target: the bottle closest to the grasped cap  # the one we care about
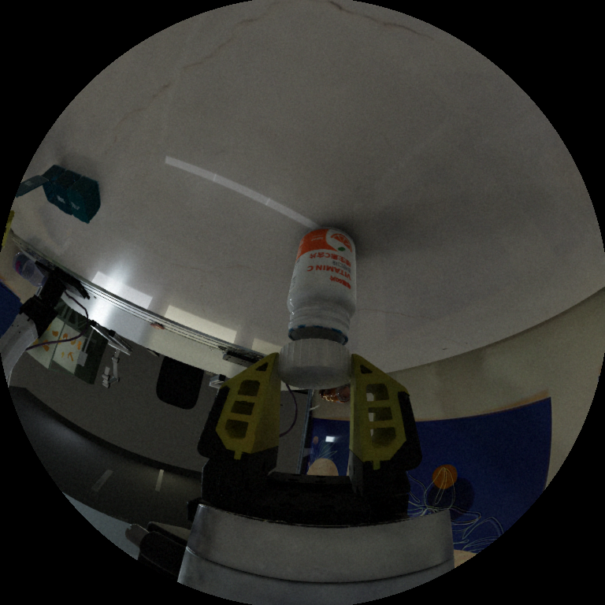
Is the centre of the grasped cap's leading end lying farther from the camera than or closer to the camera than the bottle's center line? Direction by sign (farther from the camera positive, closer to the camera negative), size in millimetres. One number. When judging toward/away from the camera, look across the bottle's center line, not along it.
5.9
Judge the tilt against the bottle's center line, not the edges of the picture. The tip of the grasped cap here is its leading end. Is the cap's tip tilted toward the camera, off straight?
No.
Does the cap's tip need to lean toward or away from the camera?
It needs to lean toward the camera.
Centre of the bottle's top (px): (317, 339)
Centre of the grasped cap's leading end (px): (315, 355)
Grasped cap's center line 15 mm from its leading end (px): (314, 379)
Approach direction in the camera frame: [0.14, -0.85, 0.51]
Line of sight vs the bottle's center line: 69°
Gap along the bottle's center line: 8.4 mm
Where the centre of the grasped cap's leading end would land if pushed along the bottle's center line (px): (316, 342)
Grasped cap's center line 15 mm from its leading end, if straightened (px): (311, 380)
